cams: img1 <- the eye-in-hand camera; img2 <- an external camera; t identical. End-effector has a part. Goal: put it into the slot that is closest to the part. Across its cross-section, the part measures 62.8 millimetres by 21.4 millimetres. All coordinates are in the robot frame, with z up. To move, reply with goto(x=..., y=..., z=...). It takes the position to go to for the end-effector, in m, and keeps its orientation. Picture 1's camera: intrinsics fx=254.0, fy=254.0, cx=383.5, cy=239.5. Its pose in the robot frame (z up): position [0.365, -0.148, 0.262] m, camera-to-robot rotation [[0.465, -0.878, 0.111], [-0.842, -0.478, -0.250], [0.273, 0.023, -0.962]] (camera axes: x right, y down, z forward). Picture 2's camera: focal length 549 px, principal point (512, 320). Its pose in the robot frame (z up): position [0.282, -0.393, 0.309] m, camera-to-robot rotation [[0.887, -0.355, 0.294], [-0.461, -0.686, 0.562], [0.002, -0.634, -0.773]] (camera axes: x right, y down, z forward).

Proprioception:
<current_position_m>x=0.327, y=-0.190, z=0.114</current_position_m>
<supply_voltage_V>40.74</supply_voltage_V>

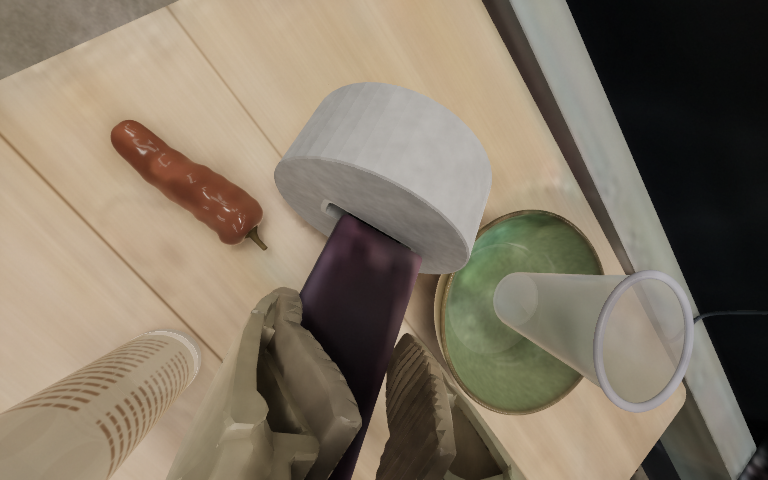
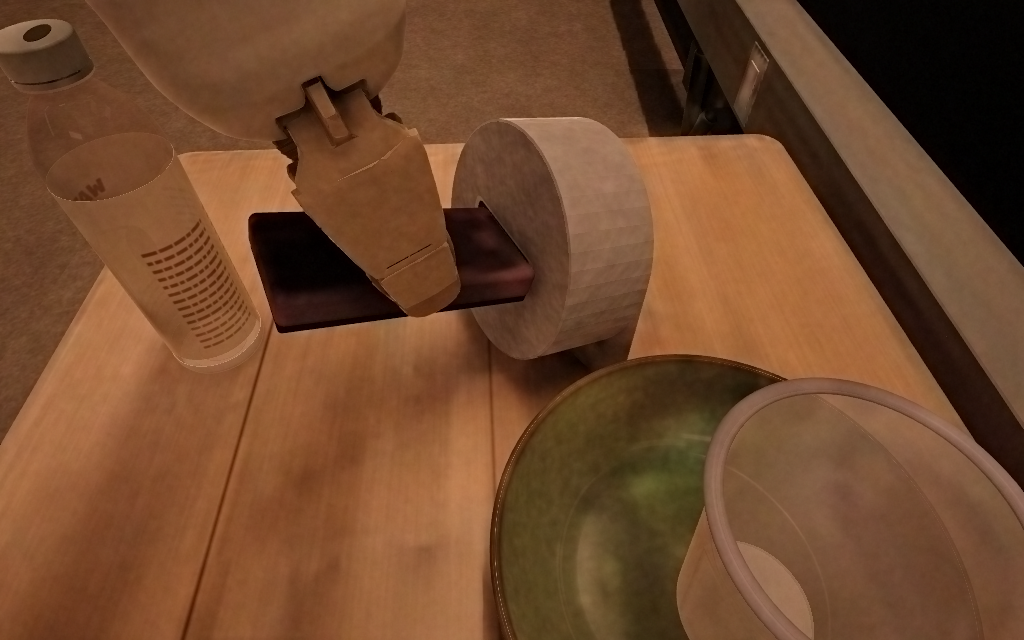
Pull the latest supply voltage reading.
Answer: 40.74 V
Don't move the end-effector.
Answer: goto(x=0.327, y=-0.190, z=0.114)
